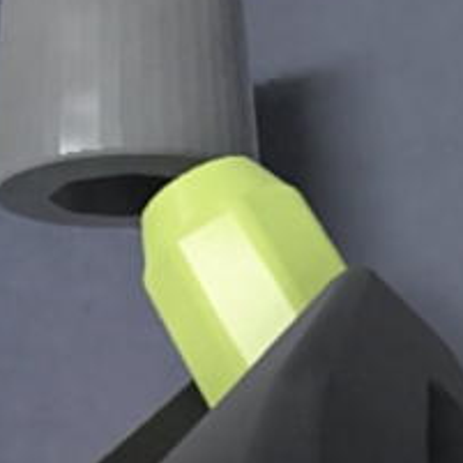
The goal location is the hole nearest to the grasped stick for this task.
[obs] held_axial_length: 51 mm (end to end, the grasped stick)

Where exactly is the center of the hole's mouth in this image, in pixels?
(126, 197)
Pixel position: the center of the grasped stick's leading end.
(197, 193)
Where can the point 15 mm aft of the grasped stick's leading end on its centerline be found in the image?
(267, 313)
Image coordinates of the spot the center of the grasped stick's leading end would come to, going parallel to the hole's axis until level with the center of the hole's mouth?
(195, 159)
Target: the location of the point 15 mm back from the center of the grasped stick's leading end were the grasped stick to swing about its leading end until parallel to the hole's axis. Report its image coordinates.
(207, 333)
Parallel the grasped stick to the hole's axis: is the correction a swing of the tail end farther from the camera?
yes
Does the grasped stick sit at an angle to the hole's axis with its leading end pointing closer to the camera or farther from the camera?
farther
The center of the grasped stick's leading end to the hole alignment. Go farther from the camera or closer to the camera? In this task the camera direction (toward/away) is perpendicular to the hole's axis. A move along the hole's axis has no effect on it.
farther
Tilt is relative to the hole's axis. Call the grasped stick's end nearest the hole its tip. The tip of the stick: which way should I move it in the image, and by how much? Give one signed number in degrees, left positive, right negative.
-23.8°
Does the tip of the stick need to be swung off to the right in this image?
Yes.
